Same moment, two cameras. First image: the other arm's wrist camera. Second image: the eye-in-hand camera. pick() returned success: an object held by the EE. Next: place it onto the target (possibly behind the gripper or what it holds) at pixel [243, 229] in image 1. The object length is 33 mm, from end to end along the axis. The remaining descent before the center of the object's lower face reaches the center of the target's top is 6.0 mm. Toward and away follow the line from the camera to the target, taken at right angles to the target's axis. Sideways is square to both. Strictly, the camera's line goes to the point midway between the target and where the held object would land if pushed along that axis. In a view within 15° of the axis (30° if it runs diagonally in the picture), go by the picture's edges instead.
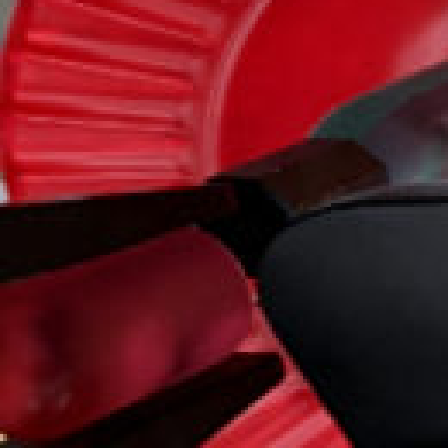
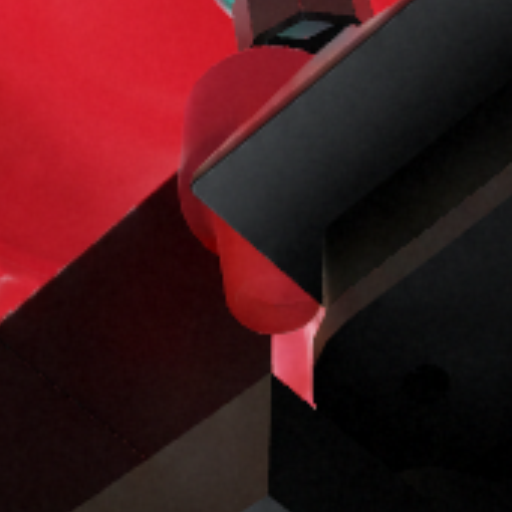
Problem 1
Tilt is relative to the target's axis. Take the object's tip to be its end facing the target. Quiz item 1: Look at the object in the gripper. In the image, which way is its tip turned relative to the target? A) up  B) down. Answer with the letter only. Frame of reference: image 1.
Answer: B

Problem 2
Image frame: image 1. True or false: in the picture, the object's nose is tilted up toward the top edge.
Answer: False

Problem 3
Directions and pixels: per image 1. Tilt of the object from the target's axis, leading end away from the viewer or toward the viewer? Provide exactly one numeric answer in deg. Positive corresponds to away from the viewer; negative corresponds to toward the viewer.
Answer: -9.8

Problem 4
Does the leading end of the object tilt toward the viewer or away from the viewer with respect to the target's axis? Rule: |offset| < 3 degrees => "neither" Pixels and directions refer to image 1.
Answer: Toward

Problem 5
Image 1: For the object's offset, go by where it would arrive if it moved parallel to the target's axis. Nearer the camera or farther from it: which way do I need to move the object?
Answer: Nearer the camera.

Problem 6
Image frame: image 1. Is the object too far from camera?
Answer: Yes
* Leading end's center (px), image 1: (197, 289)
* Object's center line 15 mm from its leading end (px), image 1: (23, 358)
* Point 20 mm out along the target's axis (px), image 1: (50, 316)
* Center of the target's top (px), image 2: (312, 66)
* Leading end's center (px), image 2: (276, 120)
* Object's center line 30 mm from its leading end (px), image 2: (282, 278)
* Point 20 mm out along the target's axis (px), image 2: (336, 185)
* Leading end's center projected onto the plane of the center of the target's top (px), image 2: (270, 86)
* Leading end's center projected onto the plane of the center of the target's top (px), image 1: (247, 265)
